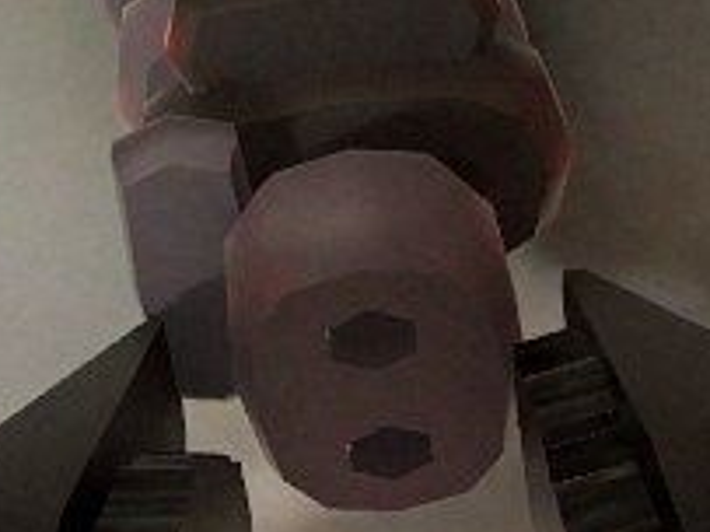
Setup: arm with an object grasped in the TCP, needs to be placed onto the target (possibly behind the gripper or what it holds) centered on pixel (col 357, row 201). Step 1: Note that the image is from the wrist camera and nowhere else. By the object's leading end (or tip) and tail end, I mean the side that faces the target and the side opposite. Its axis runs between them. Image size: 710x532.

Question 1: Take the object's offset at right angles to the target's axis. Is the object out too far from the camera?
Yes
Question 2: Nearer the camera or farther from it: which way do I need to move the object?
Nearer the camera.
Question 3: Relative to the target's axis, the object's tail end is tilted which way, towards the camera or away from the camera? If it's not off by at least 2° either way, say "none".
Away
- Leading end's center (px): (369, 279)
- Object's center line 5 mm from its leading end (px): (377, 361)
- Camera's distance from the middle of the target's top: 10.4 cm
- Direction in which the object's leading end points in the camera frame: [-0.07, -0.70, 0.71]
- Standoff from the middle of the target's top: 2.6 mm
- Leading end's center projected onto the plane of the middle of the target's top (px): (365, 247)
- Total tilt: 13°
